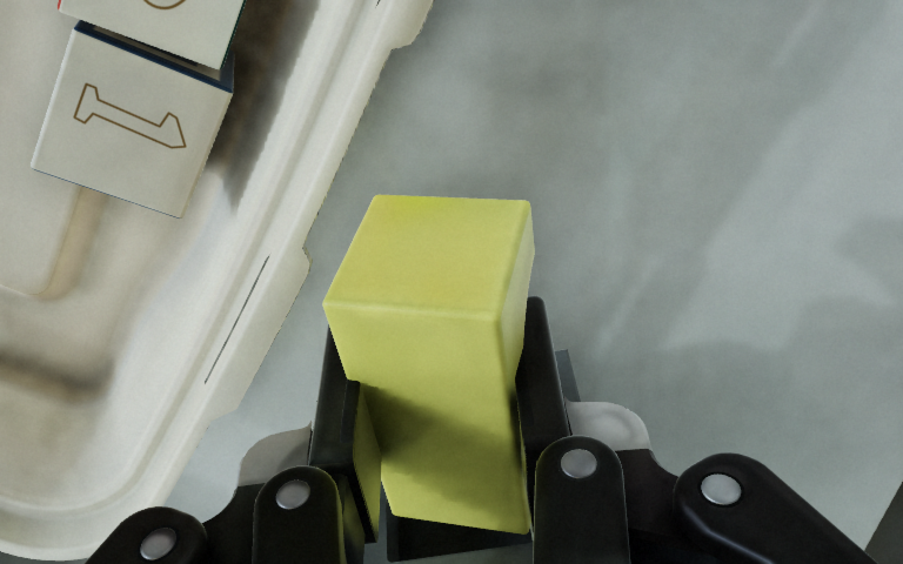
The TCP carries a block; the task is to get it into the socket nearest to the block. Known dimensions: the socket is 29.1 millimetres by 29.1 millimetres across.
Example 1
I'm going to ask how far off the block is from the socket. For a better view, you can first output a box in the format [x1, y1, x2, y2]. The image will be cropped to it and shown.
[230, 14, 780, 564]
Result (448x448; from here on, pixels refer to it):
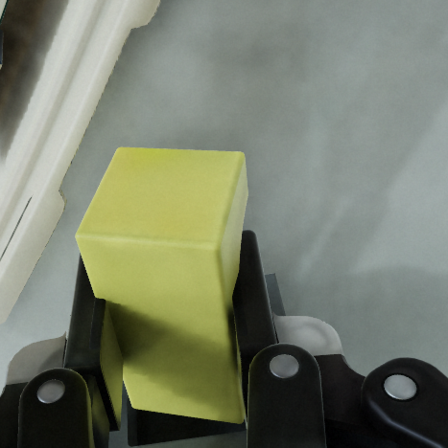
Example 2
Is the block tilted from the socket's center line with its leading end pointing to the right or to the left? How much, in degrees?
0 deg
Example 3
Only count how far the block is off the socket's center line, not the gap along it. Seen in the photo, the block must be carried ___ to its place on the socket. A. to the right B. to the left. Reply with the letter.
B
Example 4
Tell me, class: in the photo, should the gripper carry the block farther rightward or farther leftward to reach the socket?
It should carry it farther leftward.
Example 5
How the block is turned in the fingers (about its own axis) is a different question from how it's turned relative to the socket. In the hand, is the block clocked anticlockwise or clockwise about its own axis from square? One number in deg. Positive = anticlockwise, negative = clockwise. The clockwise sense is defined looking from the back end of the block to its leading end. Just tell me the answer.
-16
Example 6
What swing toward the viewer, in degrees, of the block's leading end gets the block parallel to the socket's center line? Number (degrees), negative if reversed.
+1
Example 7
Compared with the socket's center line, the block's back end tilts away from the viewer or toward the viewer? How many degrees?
1 deg toward
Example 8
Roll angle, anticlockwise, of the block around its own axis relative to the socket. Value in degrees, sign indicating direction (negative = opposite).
-18
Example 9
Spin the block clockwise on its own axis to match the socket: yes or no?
No
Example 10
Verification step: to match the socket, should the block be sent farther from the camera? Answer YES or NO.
NO
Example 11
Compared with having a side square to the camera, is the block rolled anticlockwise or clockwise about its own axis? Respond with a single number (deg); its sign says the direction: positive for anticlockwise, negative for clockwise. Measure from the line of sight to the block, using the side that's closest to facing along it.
-22
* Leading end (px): (198, 369)
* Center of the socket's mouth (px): (183, 387)
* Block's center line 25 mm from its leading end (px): (186, 306)
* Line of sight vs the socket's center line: 35 deg
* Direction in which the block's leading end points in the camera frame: [0.13, 0.73, 0.67]
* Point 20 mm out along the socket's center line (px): (172, 338)
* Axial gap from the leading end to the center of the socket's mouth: 3.6 mm
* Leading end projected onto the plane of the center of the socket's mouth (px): (200, 377)
